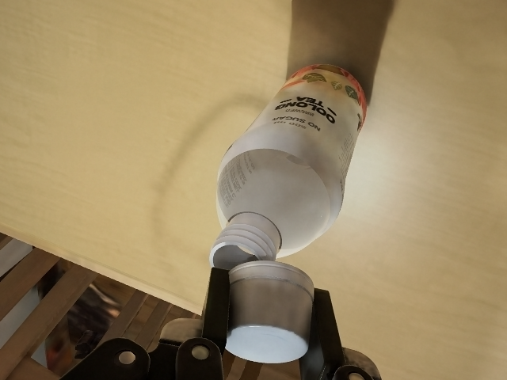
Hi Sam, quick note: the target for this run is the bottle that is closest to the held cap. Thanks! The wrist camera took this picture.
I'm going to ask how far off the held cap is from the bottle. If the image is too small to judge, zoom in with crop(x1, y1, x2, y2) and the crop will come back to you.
crop(150, 110, 420, 380)
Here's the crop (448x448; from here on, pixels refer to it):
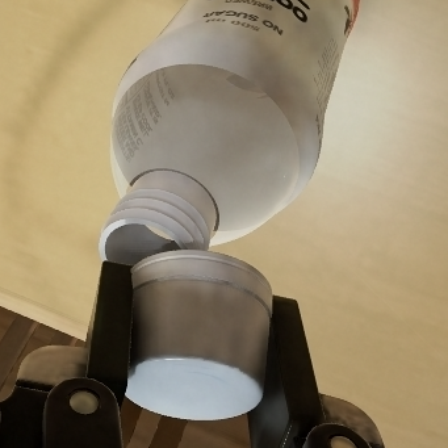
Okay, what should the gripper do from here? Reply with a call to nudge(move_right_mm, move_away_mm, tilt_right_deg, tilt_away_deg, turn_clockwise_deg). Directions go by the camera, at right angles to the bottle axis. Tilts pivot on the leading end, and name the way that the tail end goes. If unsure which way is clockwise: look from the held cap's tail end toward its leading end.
nudge(-14.2, 11.5, -16, -11, 0)
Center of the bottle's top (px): [145, 259]
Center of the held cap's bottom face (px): [198, 290]
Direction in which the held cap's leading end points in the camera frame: [0.10, -0.72, 0.68]
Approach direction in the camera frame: [0.31, -0.49, 0.81]
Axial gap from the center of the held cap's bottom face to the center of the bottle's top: 13 mm
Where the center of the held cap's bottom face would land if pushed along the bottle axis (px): [213, 254]
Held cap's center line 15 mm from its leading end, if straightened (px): [177, 339]
